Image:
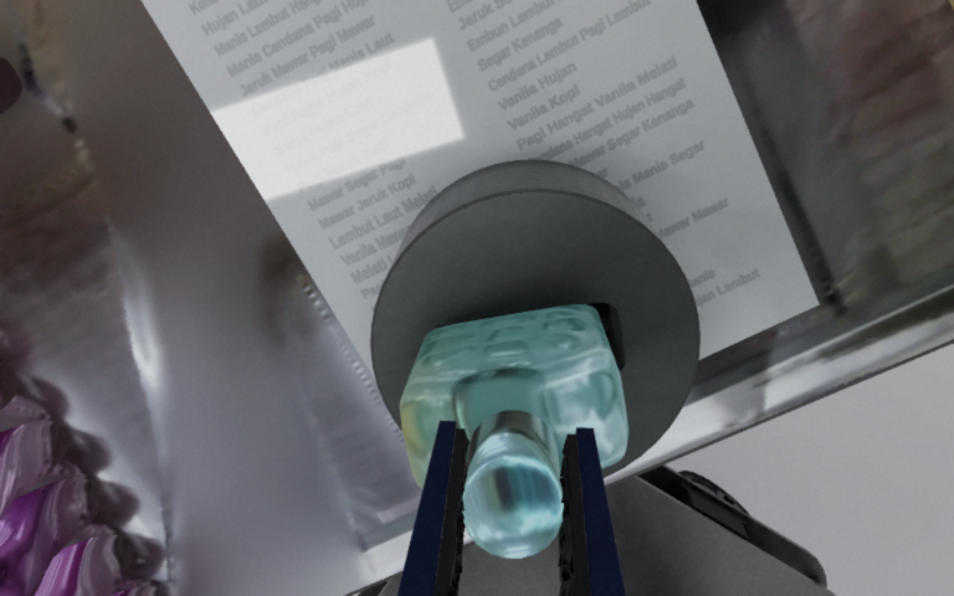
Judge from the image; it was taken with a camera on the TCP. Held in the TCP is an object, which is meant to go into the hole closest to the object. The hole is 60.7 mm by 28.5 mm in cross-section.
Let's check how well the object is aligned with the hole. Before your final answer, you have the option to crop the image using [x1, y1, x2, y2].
[240, 76, 760, 596]
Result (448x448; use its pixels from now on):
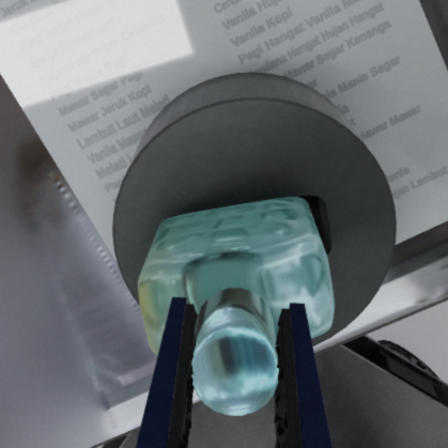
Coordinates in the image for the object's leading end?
[236, 238]
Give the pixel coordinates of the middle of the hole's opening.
[253, 237]
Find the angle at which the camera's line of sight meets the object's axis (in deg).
18
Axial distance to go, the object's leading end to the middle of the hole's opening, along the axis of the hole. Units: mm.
2.9 mm
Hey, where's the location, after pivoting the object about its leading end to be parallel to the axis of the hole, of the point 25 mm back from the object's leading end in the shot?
[237, 265]
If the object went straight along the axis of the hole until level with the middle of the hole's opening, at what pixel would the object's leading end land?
[236, 235]
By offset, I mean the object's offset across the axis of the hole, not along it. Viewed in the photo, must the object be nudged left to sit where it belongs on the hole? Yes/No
No
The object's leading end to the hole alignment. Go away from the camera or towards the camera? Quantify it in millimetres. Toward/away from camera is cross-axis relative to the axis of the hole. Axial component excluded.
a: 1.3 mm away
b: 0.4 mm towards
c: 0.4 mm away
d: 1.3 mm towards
a
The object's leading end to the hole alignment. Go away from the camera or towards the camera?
Away
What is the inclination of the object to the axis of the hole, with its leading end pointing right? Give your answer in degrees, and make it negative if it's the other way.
1
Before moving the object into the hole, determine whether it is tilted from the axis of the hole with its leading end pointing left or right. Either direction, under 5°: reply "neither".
neither
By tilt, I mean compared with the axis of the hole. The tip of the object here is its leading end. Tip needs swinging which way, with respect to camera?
Toward the camera.
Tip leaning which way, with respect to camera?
Away from the camera.
